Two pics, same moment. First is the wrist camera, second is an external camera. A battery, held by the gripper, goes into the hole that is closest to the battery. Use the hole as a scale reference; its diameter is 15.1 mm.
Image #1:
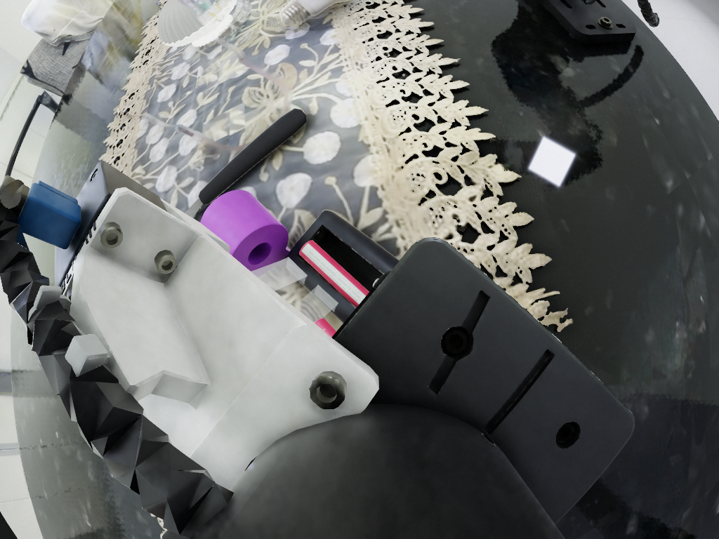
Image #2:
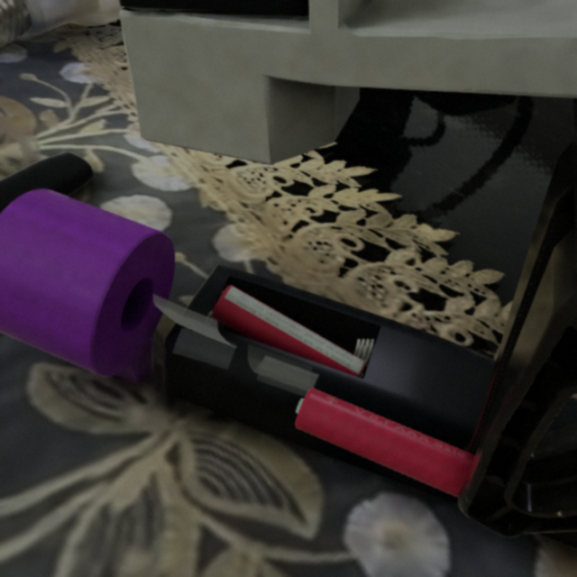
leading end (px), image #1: (314, 323)
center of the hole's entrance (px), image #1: (259, 253)
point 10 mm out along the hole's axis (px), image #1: (270, 265)
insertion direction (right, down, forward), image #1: [-0.69, -0.64, 0.34]
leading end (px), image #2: (298, 405)
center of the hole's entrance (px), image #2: (137, 305)
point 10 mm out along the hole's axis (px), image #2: (172, 319)
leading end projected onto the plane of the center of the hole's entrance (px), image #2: (127, 334)
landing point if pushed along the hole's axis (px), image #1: (260, 263)

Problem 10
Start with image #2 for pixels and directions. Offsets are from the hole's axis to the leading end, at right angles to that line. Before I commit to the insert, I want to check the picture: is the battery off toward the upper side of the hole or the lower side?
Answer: It's off toward the lower side in the picture.

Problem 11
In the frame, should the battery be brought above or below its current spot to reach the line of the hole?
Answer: Above

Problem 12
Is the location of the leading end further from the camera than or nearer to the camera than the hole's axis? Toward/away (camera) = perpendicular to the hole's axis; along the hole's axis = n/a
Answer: further

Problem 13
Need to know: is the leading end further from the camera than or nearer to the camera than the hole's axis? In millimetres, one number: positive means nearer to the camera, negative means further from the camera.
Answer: -2
